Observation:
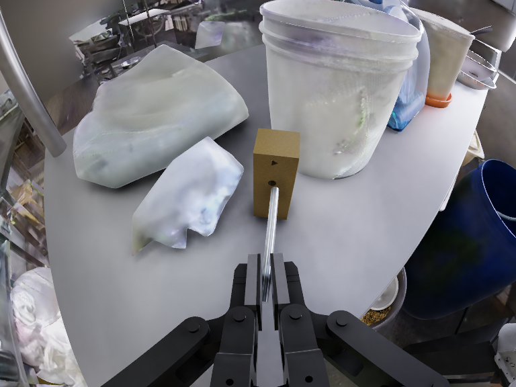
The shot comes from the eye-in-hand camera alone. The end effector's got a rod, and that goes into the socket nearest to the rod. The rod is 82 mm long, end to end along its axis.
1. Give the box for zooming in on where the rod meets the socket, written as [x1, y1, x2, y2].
[220, 150, 320, 250]
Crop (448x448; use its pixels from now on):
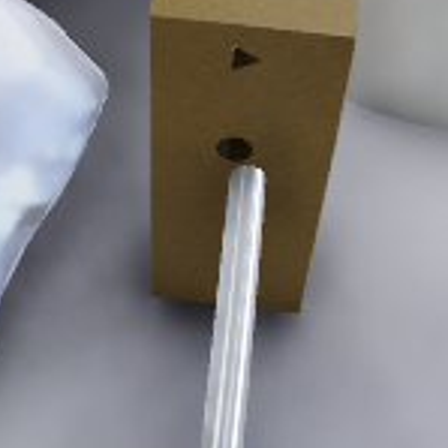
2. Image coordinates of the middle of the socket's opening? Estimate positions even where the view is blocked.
(234, 149)
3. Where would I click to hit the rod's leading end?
(247, 176)
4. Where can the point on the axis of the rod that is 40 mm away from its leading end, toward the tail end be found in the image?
(226, 395)
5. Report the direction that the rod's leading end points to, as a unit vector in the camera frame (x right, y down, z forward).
[0.11, -0.79, 0.60]
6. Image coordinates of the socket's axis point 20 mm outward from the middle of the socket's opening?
(222, 245)
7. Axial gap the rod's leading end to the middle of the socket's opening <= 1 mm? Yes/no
no
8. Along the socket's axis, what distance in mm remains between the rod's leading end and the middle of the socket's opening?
7 mm
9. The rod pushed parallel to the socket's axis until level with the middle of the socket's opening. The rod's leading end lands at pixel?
(251, 143)
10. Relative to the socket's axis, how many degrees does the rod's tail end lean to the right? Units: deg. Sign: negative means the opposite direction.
1
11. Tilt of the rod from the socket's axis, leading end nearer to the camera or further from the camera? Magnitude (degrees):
0°
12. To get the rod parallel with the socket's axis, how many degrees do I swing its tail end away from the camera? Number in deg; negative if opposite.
0
